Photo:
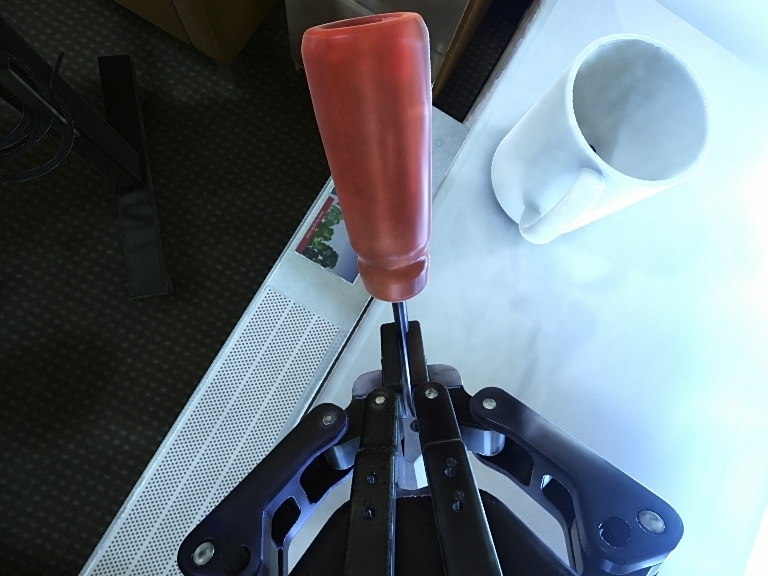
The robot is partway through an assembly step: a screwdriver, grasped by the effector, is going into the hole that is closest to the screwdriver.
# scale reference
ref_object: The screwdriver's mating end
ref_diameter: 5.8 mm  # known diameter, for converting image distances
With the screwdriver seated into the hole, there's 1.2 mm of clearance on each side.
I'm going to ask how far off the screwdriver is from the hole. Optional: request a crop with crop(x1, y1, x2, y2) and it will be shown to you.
crop(360, 370, 460, 470)
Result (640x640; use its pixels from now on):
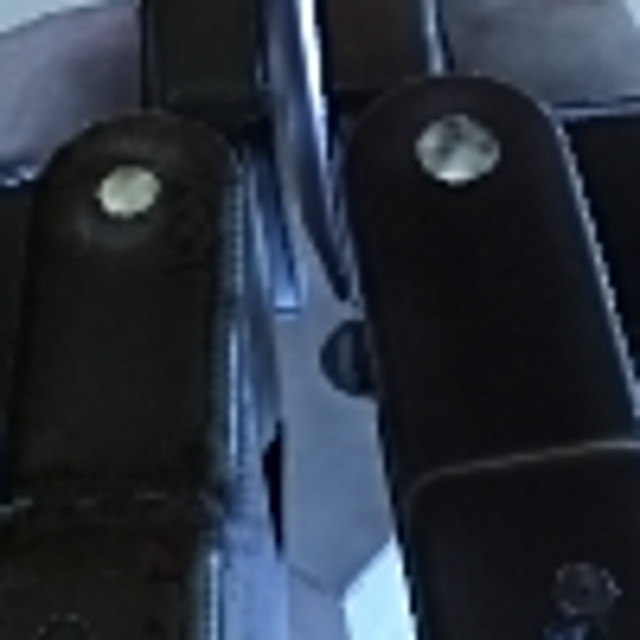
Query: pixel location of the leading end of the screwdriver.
(346, 291)
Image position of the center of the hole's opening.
(381, 354)
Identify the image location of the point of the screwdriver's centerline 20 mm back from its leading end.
(326, 146)
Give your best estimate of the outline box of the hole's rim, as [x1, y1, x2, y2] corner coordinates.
[332, 318, 430, 391]
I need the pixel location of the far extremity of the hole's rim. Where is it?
(375, 318)
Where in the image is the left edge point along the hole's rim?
(331, 362)
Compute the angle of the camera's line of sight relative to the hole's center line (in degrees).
46.8
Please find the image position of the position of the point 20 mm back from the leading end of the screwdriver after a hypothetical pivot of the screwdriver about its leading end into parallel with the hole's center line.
(313, 97)
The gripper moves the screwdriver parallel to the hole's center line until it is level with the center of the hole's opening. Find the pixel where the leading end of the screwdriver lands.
(354, 338)
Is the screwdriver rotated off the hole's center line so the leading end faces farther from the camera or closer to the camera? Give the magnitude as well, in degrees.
15.4° farther
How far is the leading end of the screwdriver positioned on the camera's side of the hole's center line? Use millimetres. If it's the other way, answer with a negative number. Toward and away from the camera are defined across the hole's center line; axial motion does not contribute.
-2.2
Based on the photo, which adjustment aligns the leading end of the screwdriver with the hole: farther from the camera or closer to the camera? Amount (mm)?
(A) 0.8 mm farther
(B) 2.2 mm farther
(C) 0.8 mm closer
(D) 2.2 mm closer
D
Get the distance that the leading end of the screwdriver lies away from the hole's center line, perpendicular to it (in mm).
3.0
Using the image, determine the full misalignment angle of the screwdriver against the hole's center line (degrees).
15.4
